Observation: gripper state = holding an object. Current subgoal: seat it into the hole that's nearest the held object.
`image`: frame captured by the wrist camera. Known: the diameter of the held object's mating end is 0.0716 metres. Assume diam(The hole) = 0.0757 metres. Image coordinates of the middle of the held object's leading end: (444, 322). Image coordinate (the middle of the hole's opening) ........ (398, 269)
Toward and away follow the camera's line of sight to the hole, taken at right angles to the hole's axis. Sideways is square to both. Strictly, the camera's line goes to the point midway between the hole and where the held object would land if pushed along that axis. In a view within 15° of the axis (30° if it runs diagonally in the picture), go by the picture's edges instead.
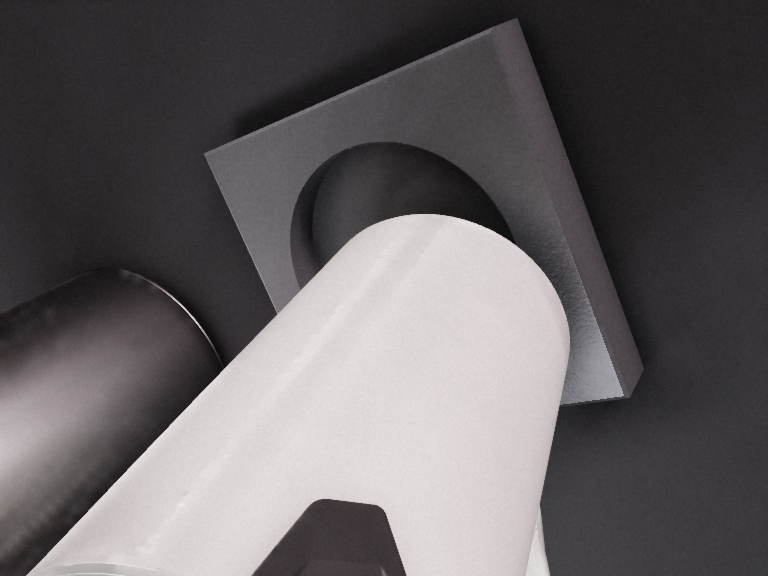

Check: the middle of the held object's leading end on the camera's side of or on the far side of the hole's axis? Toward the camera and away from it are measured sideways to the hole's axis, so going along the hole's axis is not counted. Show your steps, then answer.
Leading end at (444, 322), hole at (398, 269)
Gap along the axis ≈ 8.6 mm
Pushed straight in, it lands at (457, 309)
Its miss has a component of 15.8 px towards the camera
Scale that way ≈ 2.82 px/mm
Offset = 15.8 / 2.82 = 5.6 mm
=> Camera's side
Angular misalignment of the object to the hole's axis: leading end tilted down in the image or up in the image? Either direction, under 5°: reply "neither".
Up
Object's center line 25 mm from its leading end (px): (416, 376)
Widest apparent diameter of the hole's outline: 260 px
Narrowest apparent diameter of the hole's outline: 211 px
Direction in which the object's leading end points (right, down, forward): [0.35, -0.53, 0.78]
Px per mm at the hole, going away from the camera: 2.8
